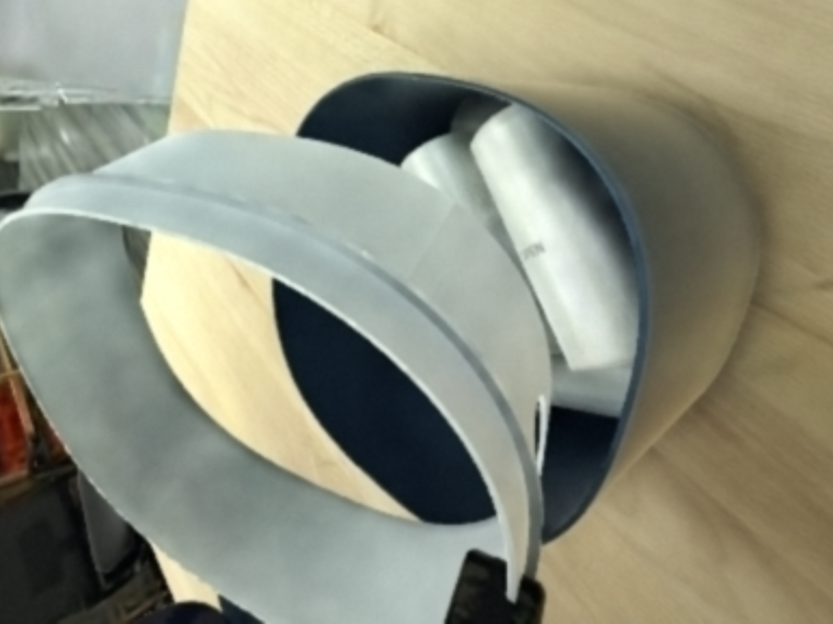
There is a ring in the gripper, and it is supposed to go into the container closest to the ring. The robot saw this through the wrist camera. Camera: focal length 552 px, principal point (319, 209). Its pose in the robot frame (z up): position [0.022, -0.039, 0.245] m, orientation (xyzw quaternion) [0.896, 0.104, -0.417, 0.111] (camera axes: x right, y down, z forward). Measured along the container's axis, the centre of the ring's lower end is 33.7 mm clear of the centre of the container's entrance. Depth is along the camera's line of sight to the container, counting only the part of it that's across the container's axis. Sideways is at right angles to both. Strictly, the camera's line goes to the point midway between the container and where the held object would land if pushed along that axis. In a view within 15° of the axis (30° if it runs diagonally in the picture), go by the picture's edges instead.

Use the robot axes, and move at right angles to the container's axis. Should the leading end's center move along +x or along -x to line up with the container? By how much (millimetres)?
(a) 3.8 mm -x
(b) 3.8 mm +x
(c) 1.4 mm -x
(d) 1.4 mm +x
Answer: b
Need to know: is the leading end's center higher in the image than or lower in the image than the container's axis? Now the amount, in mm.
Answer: Lower, 4.0 mm
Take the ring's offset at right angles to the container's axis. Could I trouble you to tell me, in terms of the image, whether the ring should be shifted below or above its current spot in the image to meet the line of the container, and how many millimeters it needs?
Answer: Above, 4.0 mm
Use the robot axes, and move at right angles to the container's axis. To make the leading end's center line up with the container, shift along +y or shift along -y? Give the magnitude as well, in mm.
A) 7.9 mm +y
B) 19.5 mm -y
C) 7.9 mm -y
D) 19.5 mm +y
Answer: A
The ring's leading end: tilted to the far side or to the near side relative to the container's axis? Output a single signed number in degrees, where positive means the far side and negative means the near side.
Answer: +7
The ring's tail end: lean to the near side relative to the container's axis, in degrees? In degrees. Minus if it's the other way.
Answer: +7
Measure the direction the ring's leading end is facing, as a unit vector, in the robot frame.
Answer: [-0.36, 0.29, -0.89]
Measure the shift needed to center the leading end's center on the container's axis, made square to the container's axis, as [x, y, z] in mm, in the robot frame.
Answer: [3.8, 7.9, 0.0]
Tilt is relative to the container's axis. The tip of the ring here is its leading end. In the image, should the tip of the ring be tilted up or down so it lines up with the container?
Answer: down
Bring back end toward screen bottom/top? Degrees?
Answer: Toward screen top, 27°
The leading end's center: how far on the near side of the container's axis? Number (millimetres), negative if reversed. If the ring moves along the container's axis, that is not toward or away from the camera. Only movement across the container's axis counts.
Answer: -7.8
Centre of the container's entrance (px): (401, 300)
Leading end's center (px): (303, 347)
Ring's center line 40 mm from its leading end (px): (212, 467)
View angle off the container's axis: 45°
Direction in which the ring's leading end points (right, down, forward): [0.48, -0.48, 0.73]
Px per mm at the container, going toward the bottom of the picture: 3.4
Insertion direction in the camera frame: [0.77, -0.11, 0.63]
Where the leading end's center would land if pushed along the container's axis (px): (388, 318)
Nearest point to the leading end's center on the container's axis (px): (314, 328)
